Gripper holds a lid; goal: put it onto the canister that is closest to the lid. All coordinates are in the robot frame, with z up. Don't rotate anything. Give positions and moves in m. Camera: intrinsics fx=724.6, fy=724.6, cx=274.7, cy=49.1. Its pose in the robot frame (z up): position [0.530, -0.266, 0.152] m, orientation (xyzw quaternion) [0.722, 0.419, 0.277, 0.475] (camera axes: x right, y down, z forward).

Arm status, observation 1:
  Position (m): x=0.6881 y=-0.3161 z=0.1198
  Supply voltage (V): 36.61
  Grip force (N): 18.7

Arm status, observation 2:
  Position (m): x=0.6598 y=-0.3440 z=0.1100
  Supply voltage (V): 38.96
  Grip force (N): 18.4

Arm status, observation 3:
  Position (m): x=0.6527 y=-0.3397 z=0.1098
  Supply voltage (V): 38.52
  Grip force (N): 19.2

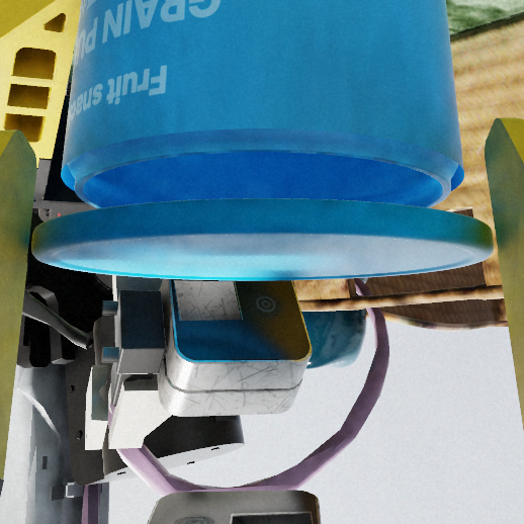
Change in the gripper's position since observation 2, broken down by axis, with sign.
x=-0.0071 y=0.0043 z=-0.0002
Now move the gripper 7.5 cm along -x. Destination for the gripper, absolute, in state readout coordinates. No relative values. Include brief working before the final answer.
Now at x=0.6527 y=-0.3397 z=0.1098
Move by x=-0.0750 y=0.0000 z=0.0000
x: 0.6527 - 0.0750 = 0.5777
y: -0.3397 + 0.0000 = -0.3397
z: 0.1098 + 0.0000 = 0.1098
So: x=0.5777 y=-0.3397 z=0.1098
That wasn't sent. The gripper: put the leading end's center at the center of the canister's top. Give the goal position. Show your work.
Now at x=0.6527 y=-0.3397 z=0.1098
Move by x=0.0063 y=-0.0038 z=-0.0105
x: 0.6527 + 0.0063 = 0.6590
y: -0.3397 - 0.0038 = -0.3435
z: 0.1098 - 0.0105 = 0.0993
So: x=0.6590 y=-0.3435 z=0.0993
